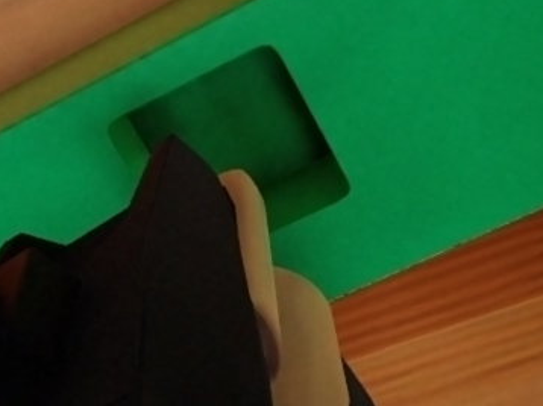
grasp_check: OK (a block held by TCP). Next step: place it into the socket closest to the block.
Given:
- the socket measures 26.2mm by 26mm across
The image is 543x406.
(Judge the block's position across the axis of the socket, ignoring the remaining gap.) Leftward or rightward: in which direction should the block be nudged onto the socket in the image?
Rightward

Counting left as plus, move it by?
-5 mm

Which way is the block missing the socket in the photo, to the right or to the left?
It's missing it to the left.

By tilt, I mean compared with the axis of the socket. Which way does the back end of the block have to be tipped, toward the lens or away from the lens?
Toward the lens

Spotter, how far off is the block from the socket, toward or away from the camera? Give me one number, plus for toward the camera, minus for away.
-7 mm
